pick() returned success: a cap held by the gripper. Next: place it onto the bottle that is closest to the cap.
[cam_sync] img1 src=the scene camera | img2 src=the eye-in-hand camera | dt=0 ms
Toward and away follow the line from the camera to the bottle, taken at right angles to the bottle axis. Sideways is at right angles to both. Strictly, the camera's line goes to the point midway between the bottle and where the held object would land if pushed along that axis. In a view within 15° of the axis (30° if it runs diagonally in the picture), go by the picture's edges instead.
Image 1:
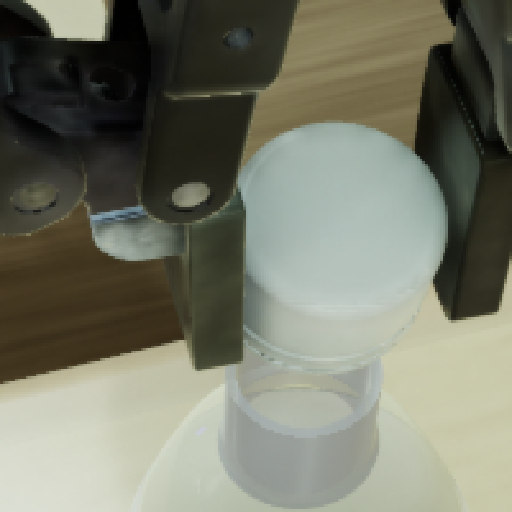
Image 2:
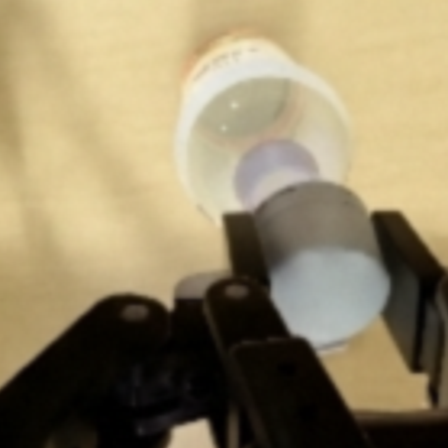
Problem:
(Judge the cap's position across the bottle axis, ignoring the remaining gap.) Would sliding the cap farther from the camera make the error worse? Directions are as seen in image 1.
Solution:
Yes
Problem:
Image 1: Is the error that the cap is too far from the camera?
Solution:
Yes
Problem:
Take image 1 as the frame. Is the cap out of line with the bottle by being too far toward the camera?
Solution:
No
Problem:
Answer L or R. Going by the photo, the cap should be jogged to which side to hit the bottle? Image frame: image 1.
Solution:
L
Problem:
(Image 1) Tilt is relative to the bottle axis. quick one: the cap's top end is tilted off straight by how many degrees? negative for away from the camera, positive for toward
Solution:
+15°
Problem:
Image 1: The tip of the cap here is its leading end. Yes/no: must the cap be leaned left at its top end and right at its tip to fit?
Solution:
yes
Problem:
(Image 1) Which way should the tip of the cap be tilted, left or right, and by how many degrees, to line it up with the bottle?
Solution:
Right, 5 degrees
